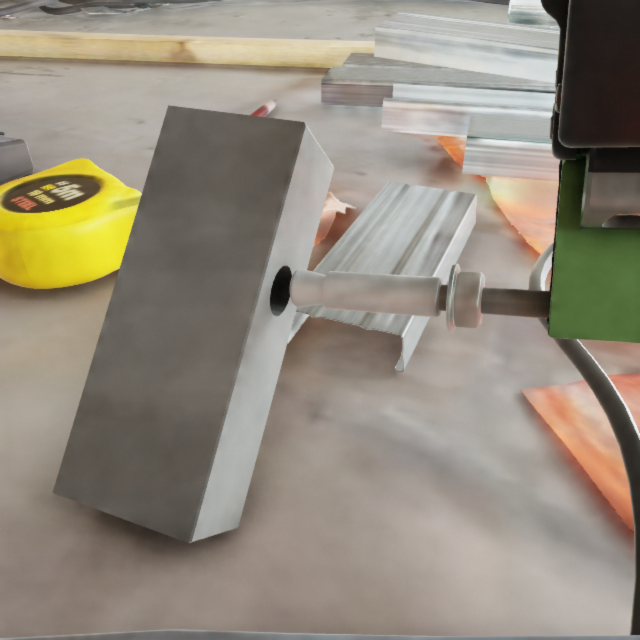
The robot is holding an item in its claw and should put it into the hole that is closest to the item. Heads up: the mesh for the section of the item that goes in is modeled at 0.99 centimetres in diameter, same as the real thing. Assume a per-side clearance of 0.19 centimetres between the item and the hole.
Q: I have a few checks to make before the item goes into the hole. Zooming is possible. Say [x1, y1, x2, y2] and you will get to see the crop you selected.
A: [250, 190, 440, 380]
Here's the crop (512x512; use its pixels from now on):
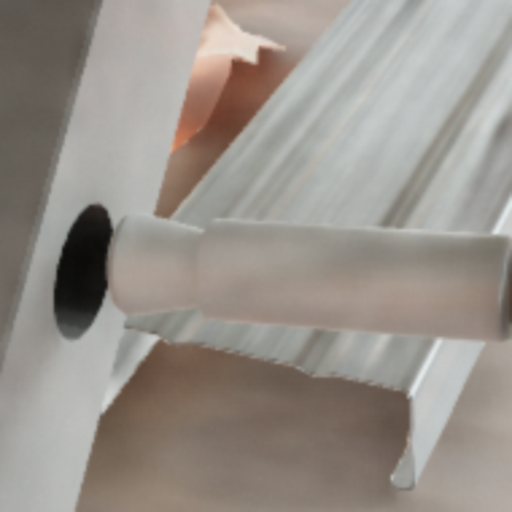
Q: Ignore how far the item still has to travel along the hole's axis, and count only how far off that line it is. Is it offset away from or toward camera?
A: Toward
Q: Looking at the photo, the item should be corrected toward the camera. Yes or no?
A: No
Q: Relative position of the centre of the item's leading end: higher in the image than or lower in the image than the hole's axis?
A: higher
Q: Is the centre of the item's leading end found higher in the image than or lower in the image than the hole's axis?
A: higher
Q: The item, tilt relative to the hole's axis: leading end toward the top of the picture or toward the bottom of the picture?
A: down
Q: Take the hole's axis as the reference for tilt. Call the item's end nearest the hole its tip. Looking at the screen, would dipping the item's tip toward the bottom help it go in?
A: No
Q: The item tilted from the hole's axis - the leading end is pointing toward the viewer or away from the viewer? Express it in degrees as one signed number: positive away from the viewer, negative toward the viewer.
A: 0
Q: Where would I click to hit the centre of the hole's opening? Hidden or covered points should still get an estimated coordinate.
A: (84,272)
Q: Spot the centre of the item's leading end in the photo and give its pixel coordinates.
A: (114,262)
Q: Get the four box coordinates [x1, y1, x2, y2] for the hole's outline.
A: [54, 203, 113, 340]
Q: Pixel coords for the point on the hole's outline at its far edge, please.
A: (110,277)
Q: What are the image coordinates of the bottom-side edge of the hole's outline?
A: (70,341)
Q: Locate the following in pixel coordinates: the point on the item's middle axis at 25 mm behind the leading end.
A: (371,280)
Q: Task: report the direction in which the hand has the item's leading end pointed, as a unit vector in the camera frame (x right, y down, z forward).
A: [-0.94, -0.08, 0.32]
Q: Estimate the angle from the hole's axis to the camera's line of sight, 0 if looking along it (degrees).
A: 68°
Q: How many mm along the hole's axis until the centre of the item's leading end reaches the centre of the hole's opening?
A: 4 mm
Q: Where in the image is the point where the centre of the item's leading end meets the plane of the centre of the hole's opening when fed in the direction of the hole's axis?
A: (77,254)
